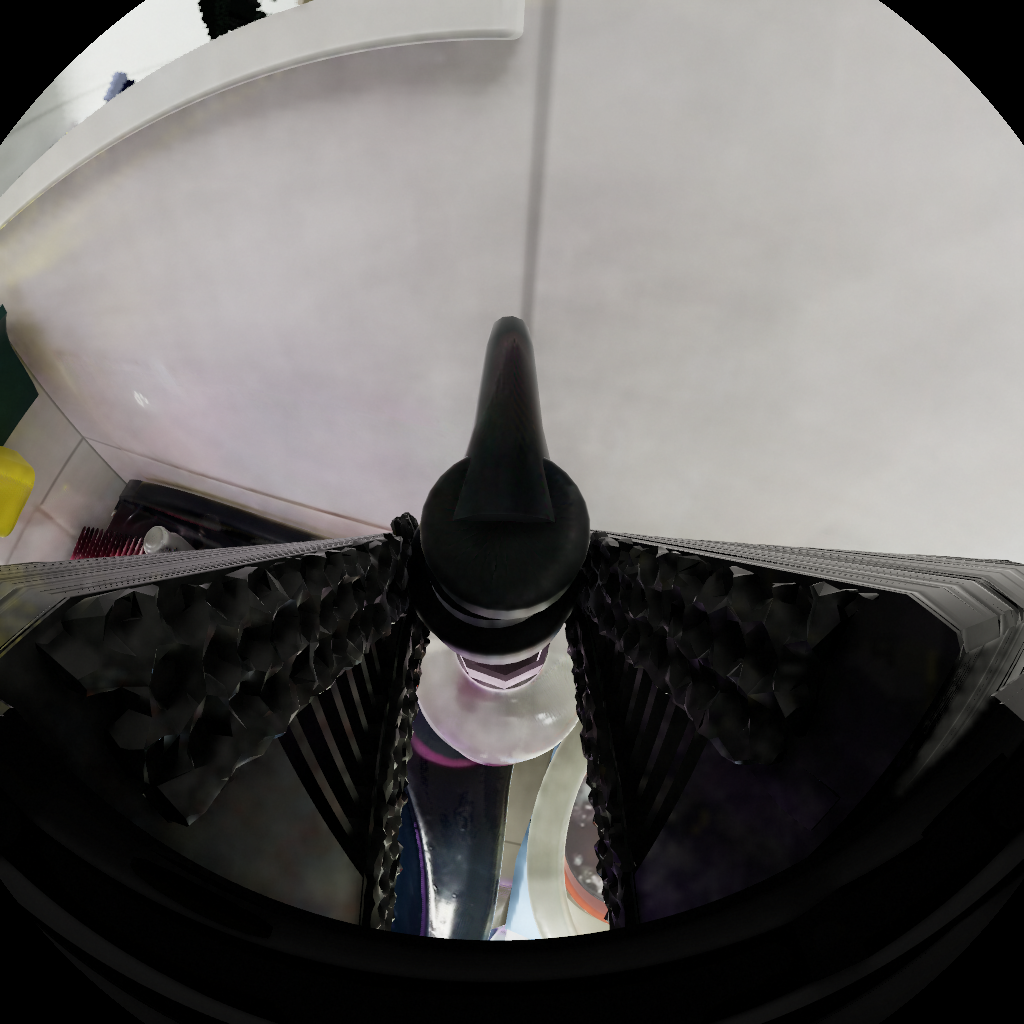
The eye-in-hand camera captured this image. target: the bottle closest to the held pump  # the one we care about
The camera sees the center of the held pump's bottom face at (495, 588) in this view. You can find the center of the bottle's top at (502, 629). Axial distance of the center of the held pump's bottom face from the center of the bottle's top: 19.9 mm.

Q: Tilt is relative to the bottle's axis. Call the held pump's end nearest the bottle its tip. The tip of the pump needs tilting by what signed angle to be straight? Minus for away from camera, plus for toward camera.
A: +8°
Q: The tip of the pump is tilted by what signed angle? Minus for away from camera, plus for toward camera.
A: -8°
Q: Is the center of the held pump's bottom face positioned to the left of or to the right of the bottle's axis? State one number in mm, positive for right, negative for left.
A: -1.9
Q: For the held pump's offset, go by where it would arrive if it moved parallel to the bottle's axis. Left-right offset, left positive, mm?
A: 1.9 mm
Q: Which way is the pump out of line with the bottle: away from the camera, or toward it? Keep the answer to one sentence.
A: It is out of line away from the camera.
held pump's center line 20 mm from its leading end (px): (494, 560)
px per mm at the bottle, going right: 4.1
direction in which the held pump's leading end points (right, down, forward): [-0.02, 0.39, 0.92]
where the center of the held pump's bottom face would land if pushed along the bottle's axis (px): (495, 616)
